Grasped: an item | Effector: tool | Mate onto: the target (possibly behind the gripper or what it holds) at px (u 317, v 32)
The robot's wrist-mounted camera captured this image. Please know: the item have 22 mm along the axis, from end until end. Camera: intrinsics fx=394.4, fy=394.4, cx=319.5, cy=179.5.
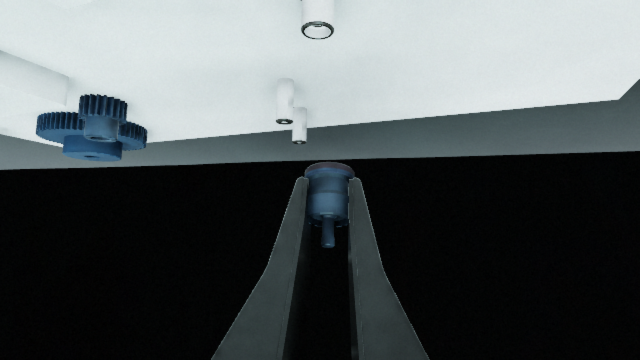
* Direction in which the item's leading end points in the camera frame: [0.03, -0.92, 0.39]

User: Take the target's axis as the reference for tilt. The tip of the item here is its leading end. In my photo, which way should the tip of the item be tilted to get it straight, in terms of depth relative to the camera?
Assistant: Toward the camera

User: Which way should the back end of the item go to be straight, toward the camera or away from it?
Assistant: Away from the camera, by 16°.
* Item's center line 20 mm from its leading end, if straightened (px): (328, 242)
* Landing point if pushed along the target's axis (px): (331, 62)

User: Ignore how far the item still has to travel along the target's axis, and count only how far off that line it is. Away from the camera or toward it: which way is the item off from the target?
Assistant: away

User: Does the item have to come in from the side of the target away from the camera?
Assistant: Yes
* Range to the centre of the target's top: 10.6 cm
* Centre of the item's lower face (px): (329, 171)
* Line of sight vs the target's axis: 62°

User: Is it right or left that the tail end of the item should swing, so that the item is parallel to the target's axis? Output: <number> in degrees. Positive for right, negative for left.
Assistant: 1
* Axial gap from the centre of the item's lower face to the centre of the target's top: 32.9 mm
